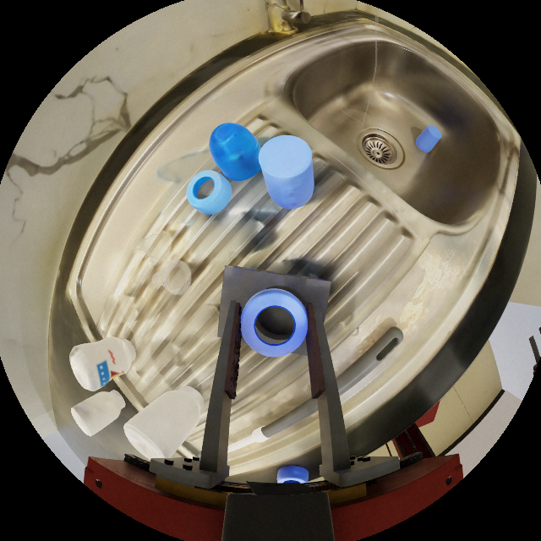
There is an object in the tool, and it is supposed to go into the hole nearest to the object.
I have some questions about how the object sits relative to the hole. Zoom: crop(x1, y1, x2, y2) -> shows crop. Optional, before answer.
crop(230, 240, 350, 360)
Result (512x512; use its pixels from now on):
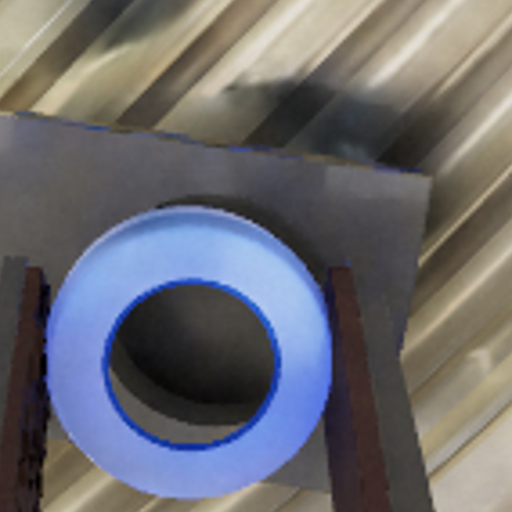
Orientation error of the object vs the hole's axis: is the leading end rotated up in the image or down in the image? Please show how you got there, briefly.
Leading end at (187, 341)
20 mm back along its center line: (191, 365)
If it were straight, that would be at (165, 378)
The difference has a component of 12.6 px up in the image
At about 6.81 px/mm, that's 12.6 / 6.81 = 1.9 mm
Its back end leans asin(1.9 / 20) = 5° that way, so its leading end points down in the image
Answer: down
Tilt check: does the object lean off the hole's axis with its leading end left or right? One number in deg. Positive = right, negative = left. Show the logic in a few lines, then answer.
Leading end at (187, 341)
20 mm back along its center line: (191, 365)
If it were straight, that would be at (165, 378)
The difference has a component of 25.5 px right
At about 7.13 px/mm, that's 25.5 / 7.13 = 3.6 mm
Its back end leans asin(3.6 / 20) = 10° that way, so its leading end points left
Answer: -10
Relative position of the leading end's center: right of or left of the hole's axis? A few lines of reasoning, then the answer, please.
Leading end at (187, 341), hole at (210, 314)
Gap along the axis ≈ 20.8 mm
Pushed straight in, it lands at (204, 313)
Its miss has a component of 6.2 px left
Scale that way ≈ 5.33 px/mm
Offset = 6.2 / 5.33 = 1.2 mm
Answer: left
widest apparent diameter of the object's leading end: 271 px
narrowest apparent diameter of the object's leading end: 262 px
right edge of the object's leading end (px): (322, 341)
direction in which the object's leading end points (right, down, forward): [-0.01, 0.09, 1.00]
